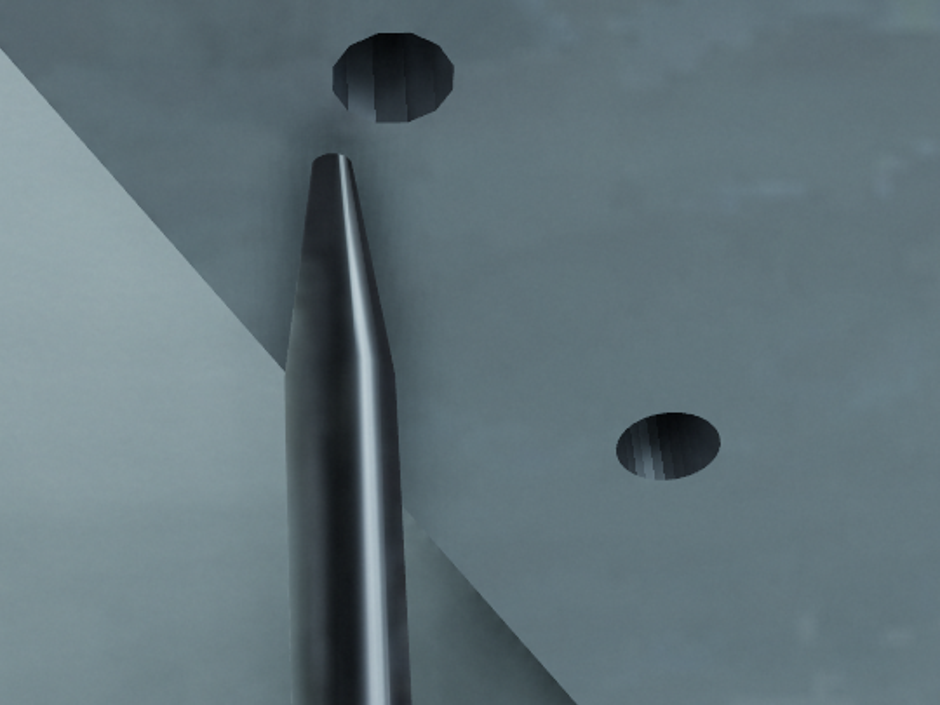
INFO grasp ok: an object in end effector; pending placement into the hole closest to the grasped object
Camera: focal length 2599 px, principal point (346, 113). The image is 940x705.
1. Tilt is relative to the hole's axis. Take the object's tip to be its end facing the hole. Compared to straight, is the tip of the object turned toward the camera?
Yes
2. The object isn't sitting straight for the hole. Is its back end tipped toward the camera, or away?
Away
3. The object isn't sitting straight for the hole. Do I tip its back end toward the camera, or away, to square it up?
Toward
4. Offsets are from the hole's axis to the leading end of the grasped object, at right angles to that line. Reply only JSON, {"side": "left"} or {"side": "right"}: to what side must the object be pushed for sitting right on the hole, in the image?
{"side": "right"}
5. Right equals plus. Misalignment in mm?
-2.9 mm
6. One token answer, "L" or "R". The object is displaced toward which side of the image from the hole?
L
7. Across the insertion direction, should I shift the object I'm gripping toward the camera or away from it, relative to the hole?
I should shift it toward the camera.
